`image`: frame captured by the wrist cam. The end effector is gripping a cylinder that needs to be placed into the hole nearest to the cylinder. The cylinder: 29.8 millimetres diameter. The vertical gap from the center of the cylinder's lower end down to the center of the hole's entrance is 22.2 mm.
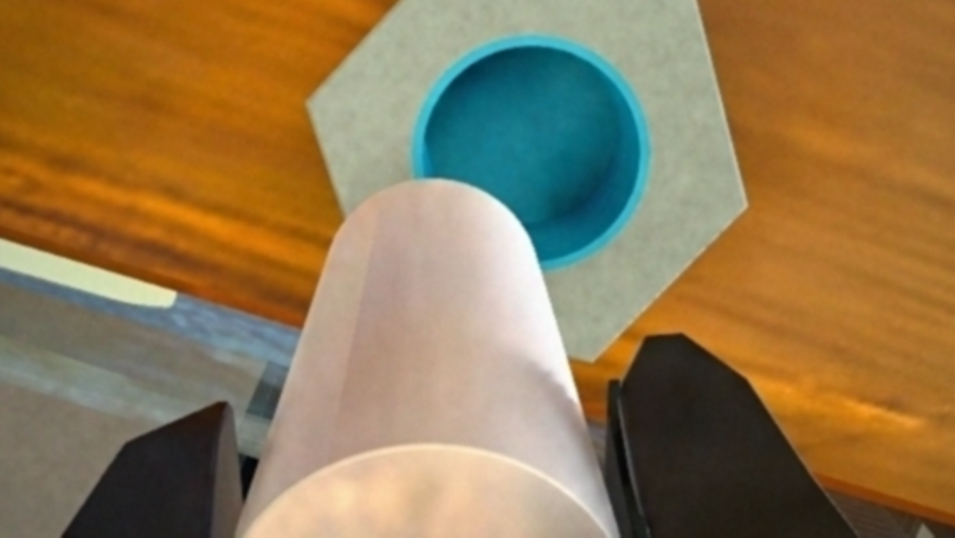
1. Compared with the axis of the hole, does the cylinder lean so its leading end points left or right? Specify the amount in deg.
0°

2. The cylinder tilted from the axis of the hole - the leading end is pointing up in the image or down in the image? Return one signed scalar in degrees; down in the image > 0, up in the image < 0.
-1

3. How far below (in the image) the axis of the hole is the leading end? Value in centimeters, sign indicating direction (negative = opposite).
1.41
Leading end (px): (432, 282)
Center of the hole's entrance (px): (531, 156)
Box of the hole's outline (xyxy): [422, 45, 640, 261]
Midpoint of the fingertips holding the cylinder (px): (423, 445)
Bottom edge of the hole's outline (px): (531, 261)
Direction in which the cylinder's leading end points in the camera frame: [-0.07, -0.25, 0.97]
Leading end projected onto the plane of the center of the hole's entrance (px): (433, 245)
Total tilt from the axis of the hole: 1°
